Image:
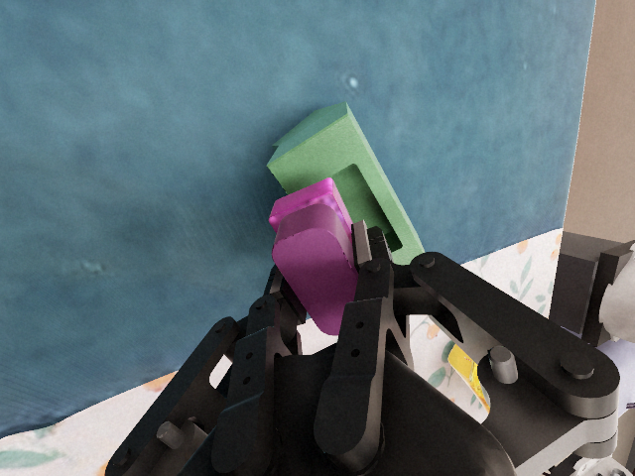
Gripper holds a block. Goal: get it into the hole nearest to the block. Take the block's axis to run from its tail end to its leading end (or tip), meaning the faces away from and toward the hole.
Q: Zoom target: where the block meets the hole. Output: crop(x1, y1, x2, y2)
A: crop(240, 100, 490, 350)
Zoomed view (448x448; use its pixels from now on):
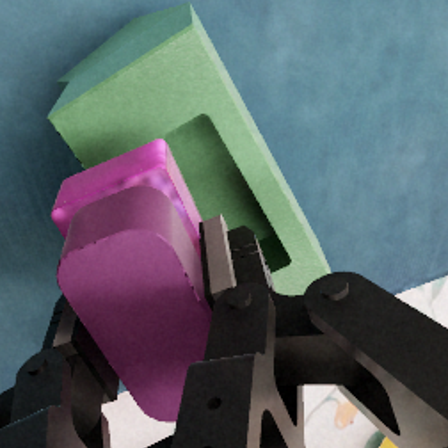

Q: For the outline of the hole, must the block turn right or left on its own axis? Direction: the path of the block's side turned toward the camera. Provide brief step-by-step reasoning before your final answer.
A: Across its leading end, its midline runs from [109, 265] to [207, 229]
Matched to the hole, that would run from [113, 270] to [204, 224]
So it's rolled about 7° right
=> Left

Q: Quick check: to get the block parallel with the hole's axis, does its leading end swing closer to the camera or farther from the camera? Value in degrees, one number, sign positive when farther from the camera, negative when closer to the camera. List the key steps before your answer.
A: If it were straight, the block would be seen about 32° from end-on
It's seen about 32° from end-on
Its tail end leans 32 - 32 = 0°
=> 0

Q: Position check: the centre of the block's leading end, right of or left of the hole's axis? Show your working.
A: Leading end at [157, 248], hole at [207, 215]
Gap along the axis ≈ 26.7 mm
Pushed straight in, it lands at [159, 207]
Its miss has a component of 47.9 px left
Scale that way ≈ 2.89 px/mm
Offset = 47.9 / 2.89 = 16.6 mm
=> Left

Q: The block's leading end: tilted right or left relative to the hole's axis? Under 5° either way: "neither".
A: neither

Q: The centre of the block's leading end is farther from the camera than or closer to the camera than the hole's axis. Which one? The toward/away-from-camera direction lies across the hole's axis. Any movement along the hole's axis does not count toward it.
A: Closer

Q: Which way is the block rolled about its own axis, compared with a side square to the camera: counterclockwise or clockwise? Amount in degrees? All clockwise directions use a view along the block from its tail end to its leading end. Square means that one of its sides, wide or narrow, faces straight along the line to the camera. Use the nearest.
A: 25° counterclockwise

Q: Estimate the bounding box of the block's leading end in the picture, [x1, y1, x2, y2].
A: [59, 136, 243, 337]

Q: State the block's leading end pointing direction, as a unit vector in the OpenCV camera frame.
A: [0.04, -0.53, 0.85]

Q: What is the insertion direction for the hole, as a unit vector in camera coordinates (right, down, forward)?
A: [0.06, -0.52, 0.85]

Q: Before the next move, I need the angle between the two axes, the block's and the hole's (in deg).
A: 1
